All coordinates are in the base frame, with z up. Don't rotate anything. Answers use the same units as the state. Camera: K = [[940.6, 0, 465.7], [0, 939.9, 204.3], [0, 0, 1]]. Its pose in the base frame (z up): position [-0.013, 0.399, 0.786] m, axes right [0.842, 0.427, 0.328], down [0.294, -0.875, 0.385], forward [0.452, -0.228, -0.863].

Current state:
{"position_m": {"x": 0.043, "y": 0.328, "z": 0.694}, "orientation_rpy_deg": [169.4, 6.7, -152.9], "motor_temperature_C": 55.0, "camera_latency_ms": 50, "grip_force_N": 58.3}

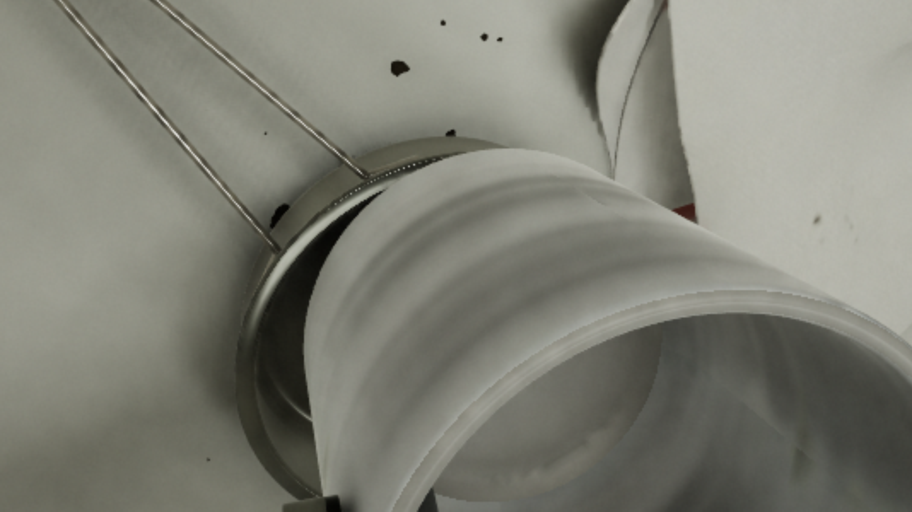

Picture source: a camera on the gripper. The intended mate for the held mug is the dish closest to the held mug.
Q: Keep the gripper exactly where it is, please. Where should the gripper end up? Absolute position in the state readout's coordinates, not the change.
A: {"x": 0.043, "y": 0.328, "z": 0.694}
